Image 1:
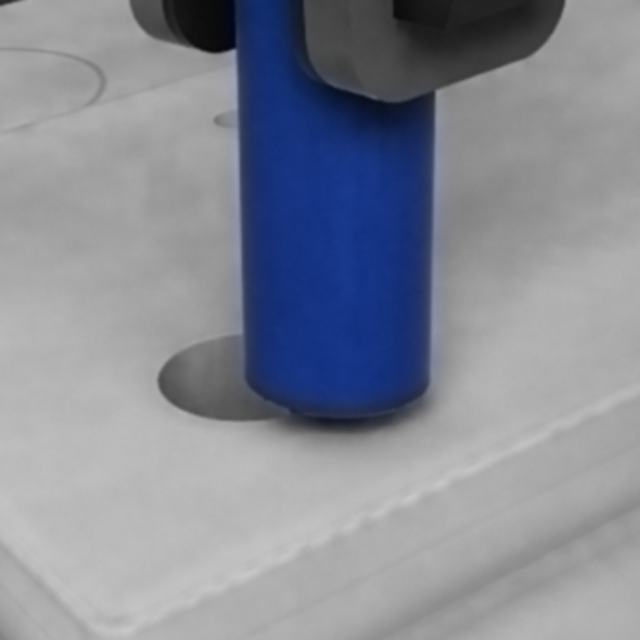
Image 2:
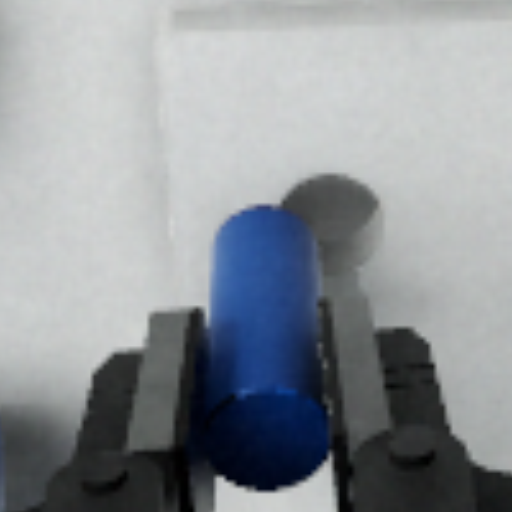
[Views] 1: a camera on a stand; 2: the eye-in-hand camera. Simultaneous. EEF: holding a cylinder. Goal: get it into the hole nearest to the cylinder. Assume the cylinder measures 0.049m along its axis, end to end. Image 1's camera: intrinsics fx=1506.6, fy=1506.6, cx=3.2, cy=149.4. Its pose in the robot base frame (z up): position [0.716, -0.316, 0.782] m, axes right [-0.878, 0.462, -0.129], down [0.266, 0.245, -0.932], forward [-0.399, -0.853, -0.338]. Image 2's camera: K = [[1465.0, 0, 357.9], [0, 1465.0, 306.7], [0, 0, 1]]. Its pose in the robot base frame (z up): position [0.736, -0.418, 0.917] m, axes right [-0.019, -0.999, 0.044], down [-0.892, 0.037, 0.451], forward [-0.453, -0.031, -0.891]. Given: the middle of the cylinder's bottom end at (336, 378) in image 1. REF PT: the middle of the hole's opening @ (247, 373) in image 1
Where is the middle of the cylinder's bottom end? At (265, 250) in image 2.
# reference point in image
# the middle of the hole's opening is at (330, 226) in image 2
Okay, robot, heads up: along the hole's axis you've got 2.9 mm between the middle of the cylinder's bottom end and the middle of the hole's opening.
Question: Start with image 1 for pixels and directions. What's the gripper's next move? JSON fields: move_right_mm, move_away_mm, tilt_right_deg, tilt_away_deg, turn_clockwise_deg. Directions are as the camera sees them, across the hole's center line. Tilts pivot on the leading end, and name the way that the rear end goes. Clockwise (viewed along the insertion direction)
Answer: {"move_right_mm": -8.0, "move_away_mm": 6.8, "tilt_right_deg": -3, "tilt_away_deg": -3, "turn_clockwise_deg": 0}
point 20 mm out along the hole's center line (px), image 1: (230, 178)
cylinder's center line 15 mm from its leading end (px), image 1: (335, 220)
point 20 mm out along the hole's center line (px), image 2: (334, 282)
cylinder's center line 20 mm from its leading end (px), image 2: (265, 319)
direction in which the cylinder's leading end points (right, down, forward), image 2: [-0.06, -0.52, 0.85]
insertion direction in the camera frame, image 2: [-0.04, -0.45, 0.89]
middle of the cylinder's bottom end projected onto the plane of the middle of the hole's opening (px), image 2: (265, 243)
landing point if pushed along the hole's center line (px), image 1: (337, 406)
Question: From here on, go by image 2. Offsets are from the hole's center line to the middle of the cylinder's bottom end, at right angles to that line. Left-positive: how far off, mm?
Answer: 10.1 mm
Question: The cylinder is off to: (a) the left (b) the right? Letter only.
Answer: a
